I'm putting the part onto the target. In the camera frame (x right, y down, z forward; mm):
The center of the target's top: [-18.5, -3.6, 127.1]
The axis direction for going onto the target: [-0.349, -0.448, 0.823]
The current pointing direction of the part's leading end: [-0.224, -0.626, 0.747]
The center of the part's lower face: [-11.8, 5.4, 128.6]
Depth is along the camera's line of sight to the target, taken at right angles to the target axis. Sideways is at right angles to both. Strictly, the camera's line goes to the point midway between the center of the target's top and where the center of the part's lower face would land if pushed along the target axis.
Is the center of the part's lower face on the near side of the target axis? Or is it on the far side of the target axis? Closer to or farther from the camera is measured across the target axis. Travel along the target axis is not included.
far side
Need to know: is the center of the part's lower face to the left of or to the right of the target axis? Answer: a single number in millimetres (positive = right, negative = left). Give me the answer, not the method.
+1.6
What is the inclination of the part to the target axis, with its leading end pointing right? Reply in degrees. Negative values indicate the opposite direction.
+10.7
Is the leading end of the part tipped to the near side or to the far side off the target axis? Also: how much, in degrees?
7.8° to the near side
